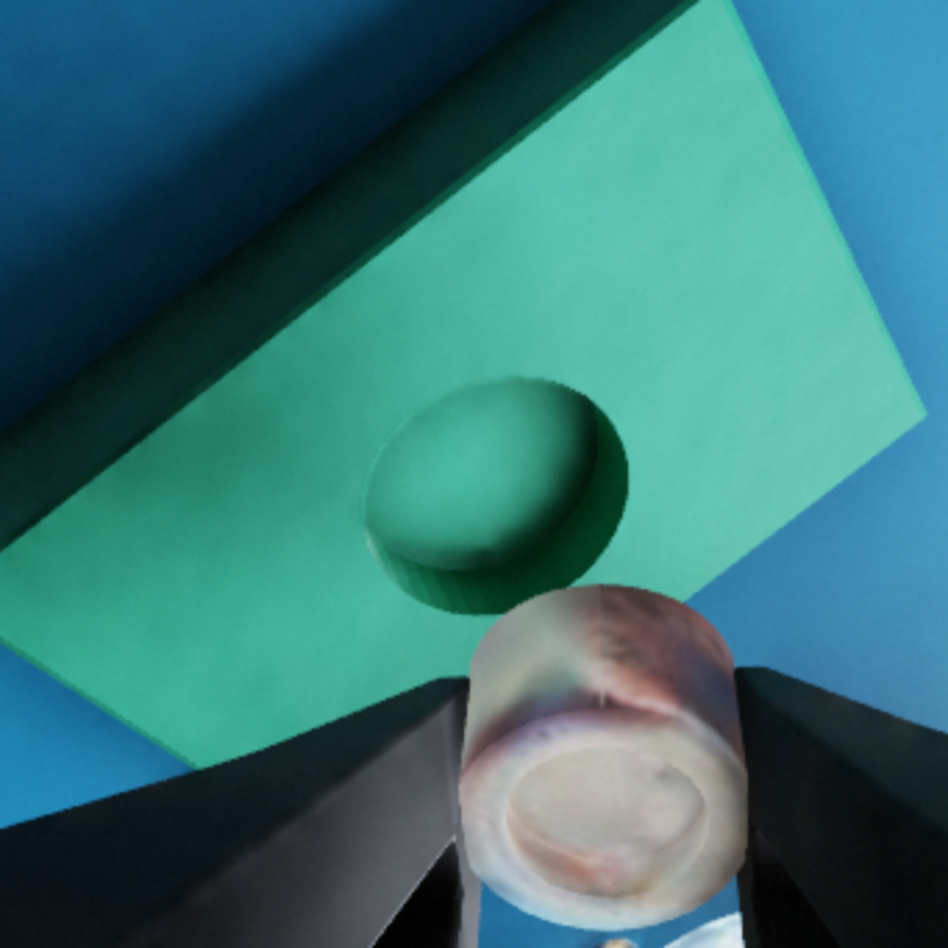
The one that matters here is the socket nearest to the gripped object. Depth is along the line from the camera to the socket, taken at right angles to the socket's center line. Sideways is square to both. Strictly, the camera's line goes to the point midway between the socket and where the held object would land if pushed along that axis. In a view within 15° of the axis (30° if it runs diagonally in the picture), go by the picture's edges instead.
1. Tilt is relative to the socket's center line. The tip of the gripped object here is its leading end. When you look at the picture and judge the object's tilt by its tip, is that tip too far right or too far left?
The tip is too far right.
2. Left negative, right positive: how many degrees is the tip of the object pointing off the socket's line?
19°
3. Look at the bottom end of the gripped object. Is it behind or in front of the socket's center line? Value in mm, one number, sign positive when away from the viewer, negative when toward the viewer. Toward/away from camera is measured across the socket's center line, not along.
0
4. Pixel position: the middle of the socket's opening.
[500, 503]
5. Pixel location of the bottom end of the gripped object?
[603, 689]
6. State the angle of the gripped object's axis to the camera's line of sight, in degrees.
41°
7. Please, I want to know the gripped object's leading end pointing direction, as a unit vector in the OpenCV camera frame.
[-0.05, -0.61, 0.79]
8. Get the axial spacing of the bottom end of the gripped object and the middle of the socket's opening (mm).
30 mm
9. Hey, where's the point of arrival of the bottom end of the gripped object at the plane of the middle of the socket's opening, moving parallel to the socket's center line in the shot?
[497, 506]
